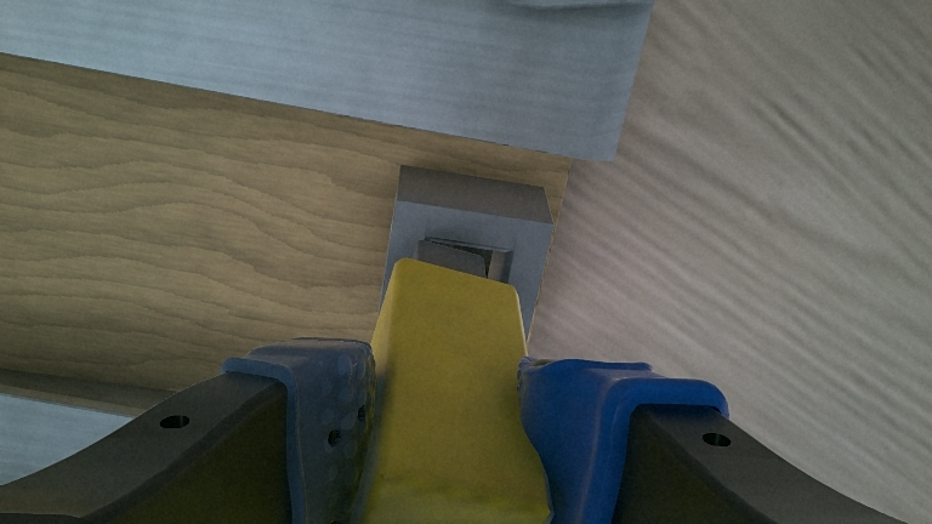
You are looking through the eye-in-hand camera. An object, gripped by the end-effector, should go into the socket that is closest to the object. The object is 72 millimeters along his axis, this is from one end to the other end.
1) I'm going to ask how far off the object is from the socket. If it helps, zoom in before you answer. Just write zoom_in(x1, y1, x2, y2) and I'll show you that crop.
zoom_in(270, 140, 550, 420)
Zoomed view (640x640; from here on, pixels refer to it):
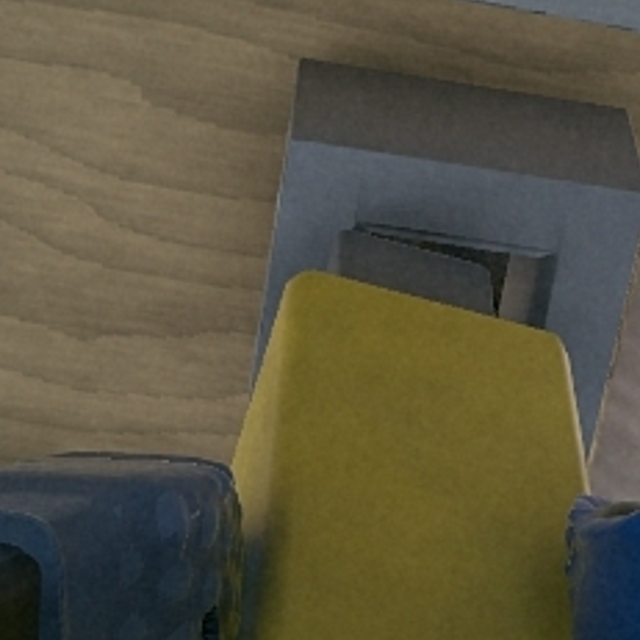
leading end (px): (393, 299)
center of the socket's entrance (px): (440, 328)
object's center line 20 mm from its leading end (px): (393, 426)
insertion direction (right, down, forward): [-0.02, -0.43, 0.90]
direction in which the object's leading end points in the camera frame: [-0.03, -0.43, 0.90]
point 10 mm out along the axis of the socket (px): (442, 388)
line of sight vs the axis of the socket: 26.9 deg

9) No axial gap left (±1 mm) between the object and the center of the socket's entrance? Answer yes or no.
yes
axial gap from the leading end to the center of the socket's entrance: 1 mm

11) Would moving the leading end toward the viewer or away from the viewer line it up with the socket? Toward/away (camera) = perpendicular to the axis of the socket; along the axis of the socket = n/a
away

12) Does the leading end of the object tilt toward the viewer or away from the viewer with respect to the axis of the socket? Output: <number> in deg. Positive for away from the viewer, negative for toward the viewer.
-0.1

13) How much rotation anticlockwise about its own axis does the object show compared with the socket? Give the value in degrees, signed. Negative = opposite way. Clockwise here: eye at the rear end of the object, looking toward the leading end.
-7.1
